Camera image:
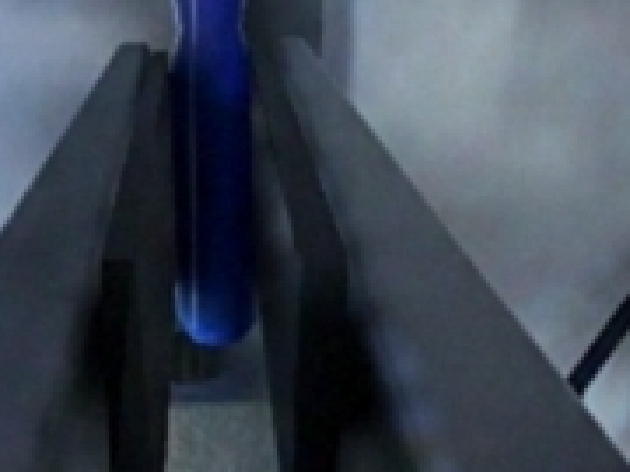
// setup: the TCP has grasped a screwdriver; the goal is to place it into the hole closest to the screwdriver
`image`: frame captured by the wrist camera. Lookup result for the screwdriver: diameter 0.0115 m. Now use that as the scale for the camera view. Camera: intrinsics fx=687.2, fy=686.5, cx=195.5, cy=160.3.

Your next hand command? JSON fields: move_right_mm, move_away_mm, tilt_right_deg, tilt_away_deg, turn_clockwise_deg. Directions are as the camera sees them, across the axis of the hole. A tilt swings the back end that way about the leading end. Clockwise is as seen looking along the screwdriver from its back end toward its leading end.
{"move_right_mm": -4.4, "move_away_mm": 0.2, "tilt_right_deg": 0, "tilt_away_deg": -10, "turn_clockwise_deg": 0}

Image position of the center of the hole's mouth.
[189, 355]

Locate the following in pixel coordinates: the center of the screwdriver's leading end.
[220, 333]

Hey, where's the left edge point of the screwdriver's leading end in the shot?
[184, 334]

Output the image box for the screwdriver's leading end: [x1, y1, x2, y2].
[184, 319, 255, 348]

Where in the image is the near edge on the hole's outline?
[189, 384]

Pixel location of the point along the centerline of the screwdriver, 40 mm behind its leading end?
[210, 37]

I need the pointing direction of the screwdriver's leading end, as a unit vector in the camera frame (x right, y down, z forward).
[0.04, 0.99, 0.16]

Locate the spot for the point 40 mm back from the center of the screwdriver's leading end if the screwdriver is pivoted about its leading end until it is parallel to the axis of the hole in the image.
[210, 42]

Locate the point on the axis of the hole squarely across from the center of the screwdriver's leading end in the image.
[188, 333]

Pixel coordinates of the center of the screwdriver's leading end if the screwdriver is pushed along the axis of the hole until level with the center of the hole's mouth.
[220, 354]
